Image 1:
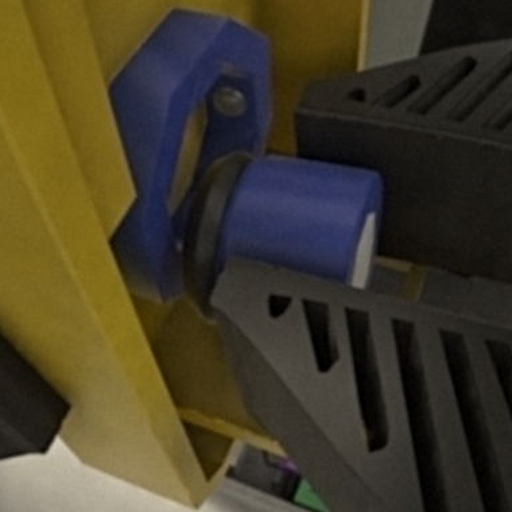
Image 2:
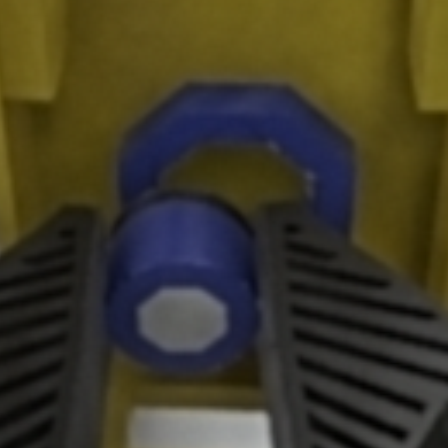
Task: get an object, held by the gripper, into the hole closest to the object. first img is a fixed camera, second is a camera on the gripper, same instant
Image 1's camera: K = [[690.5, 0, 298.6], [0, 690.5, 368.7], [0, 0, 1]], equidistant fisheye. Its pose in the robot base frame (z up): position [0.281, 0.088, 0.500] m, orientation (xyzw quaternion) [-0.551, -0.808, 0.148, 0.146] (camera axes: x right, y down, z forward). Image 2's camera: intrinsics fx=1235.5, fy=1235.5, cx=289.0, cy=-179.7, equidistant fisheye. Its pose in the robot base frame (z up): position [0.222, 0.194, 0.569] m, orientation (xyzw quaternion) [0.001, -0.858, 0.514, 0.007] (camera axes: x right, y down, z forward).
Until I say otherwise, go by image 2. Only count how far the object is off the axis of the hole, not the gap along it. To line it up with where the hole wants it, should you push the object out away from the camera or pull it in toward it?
Pull in
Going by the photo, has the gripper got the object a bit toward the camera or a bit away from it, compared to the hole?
A bit away from the camera, 4.5 mm.
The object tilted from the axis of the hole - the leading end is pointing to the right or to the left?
left
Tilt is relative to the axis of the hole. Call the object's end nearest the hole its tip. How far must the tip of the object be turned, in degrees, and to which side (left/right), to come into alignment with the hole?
4 degrees, right
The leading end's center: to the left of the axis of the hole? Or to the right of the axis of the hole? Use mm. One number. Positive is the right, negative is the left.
-7.9
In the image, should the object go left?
No
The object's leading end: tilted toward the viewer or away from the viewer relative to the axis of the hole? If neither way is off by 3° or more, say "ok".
away
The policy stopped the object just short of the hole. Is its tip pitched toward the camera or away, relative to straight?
Its tip is pitched away from the camera.
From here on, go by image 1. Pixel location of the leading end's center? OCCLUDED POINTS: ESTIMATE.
[211, 234]
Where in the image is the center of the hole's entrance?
[217, 164]
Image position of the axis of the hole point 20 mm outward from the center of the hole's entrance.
[366, 204]
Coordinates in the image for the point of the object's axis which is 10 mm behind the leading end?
[287, 248]
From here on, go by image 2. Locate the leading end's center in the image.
[181, 235]
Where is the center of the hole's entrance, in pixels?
[235, 207]
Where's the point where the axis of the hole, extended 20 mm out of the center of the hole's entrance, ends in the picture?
[231, 299]
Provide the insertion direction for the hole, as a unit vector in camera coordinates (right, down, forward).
[-0.01, -0.39, 0.92]
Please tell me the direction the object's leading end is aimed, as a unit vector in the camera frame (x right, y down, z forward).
[-0.08, -0.33, 0.94]
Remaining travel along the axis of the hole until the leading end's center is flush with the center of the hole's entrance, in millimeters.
2.5 mm
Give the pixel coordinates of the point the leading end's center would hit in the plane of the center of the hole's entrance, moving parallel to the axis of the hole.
[182, 224]
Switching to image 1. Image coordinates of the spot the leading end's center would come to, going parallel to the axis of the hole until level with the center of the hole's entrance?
[194, 229]
